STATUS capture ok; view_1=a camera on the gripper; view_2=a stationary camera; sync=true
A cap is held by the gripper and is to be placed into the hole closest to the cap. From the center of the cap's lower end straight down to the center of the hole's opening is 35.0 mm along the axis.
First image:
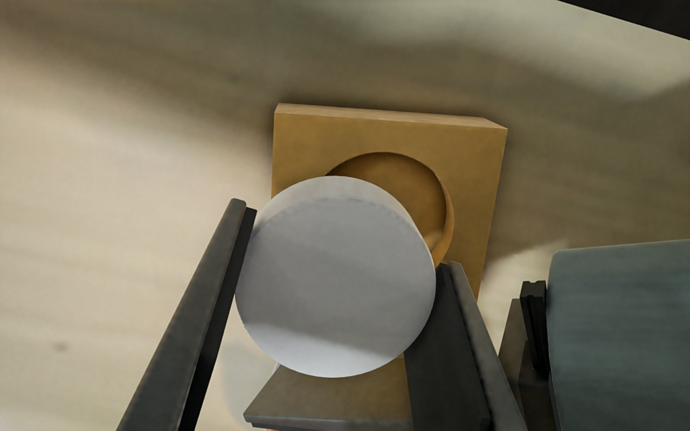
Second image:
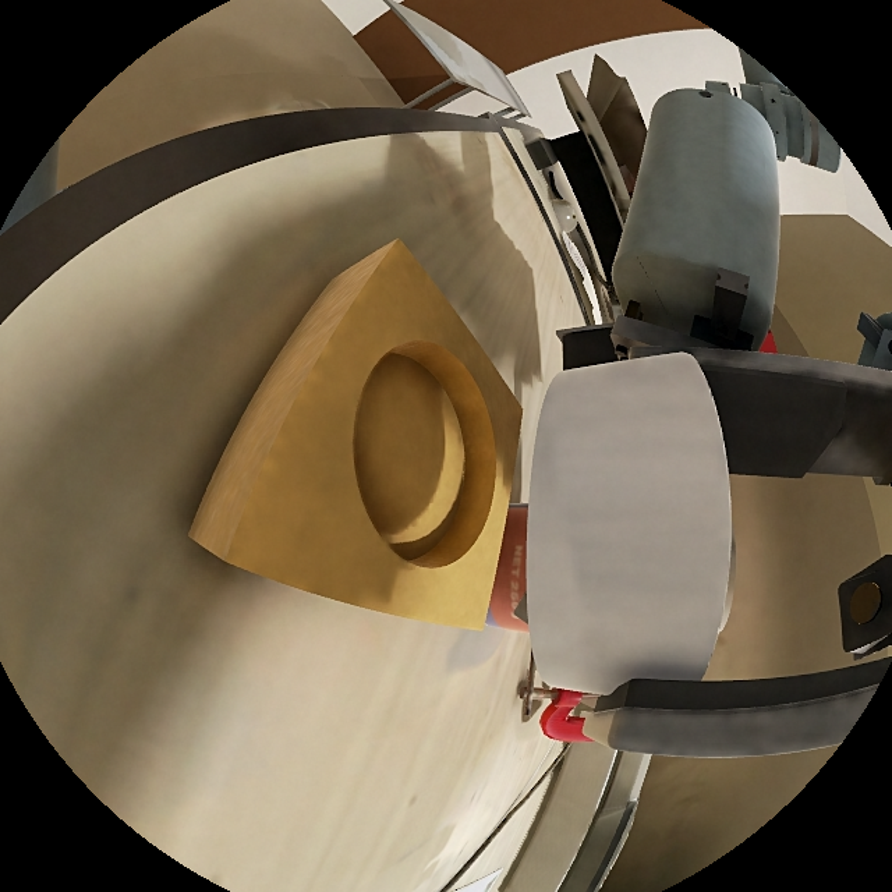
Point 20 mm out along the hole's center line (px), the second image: (520, 444)
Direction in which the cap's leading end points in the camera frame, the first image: [-0.06, -0.32, 0.95]
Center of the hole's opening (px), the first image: (379, 226)
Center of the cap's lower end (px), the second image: (585, 528)
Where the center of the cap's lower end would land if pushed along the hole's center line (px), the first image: (328, 222)

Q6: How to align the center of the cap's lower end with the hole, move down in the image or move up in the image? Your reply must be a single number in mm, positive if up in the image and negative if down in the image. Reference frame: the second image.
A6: 16.3
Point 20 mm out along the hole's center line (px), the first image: (387, 247)
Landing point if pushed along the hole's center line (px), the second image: (422, 524)
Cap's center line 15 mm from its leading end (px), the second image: (673, 526)

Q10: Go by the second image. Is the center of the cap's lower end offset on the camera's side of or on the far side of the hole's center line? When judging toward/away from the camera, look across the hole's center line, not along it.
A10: Camera's side

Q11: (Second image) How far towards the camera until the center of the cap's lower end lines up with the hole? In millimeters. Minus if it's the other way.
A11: -8.3
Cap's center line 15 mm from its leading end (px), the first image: (335, 285)

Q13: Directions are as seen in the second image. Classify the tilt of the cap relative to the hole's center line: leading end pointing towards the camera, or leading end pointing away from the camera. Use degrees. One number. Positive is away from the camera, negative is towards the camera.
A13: 0
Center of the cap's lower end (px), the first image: (333, 262)
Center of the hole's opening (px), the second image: (443, 452)
